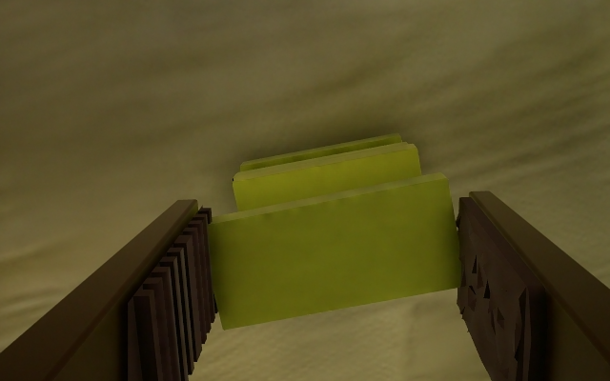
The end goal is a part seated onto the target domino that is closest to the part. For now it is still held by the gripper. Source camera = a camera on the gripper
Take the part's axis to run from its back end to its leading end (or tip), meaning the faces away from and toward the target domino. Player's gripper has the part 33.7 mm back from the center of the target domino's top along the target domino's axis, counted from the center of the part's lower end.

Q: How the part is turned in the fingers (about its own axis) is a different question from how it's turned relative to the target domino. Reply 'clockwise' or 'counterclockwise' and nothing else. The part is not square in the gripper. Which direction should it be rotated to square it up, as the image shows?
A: clockwise

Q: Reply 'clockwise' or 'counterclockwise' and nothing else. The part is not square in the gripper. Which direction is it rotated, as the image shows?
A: counterclockwise

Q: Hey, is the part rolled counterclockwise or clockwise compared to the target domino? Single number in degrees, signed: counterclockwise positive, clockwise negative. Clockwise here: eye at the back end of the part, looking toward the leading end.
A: 0.8

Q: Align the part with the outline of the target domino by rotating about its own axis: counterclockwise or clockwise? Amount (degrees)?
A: 0.8° clockwise

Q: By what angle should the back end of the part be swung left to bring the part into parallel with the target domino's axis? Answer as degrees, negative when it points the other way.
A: -0.5

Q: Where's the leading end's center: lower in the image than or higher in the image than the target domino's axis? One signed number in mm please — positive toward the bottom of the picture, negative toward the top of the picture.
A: -0.4

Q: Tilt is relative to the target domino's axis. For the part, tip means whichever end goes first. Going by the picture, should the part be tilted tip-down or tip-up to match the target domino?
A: tip-up

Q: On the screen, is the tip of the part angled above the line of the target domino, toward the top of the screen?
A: No
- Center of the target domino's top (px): (331, 205)
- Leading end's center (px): (332, 246)
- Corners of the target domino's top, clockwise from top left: (230, 181), (418, 146), (431, 229), (248, 261)
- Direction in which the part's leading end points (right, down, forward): [0.05, -0.18, 0.98]
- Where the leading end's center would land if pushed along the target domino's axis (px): (331, 203)
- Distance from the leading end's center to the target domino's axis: 0.5 mm
